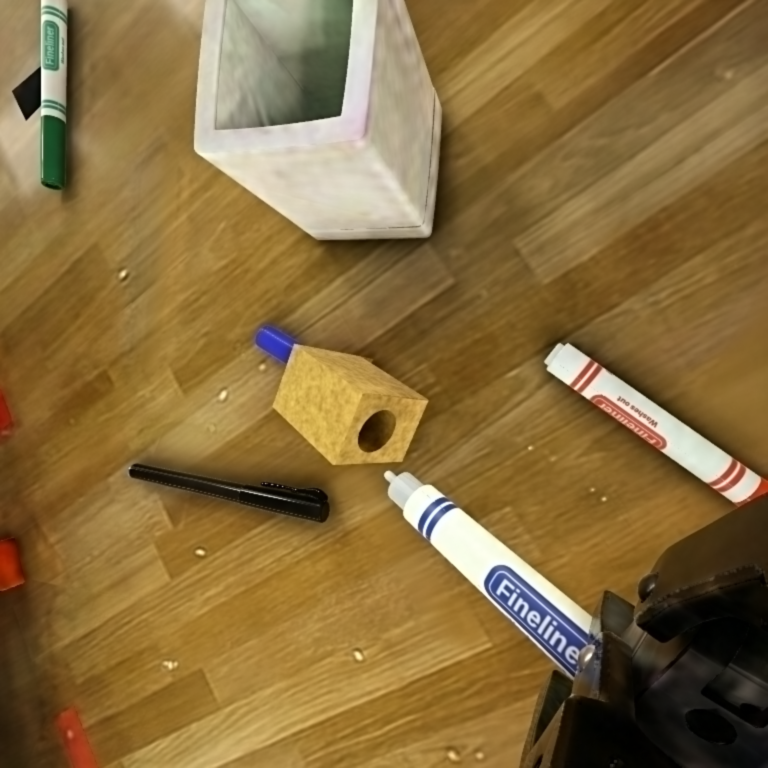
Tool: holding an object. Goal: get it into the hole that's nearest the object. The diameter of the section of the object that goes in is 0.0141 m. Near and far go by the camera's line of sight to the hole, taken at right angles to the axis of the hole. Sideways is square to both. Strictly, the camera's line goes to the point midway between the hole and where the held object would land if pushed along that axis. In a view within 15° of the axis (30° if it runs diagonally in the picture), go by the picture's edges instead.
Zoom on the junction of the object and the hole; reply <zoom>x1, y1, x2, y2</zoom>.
<zoom>280, 390, 560, 670</zoom>
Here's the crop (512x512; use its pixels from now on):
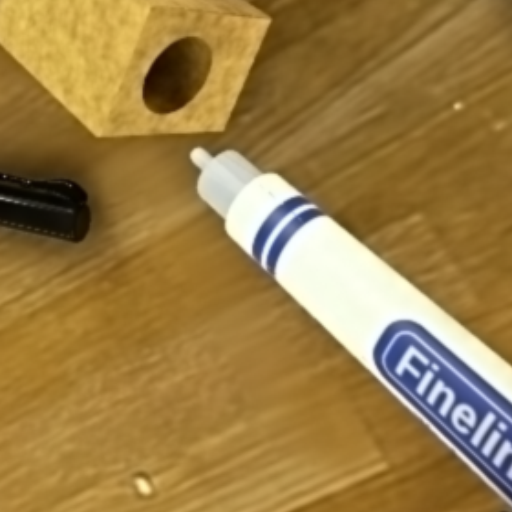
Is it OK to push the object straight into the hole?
Not yet. Shift the object 10.0 mm up in the image and 4.3 mm away from the camera. Then push it straight in.
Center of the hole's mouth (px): (178, 75)
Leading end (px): (193, 151)
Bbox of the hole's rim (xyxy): [142, 36, 212, 114]
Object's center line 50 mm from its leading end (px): (391, 327)
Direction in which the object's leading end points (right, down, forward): [-0.62, -0.42, 0.66]
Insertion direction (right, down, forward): [-0.63, -0.42, 0.65]
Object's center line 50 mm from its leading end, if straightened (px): (394, 325)
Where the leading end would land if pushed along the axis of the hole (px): (139, 104)
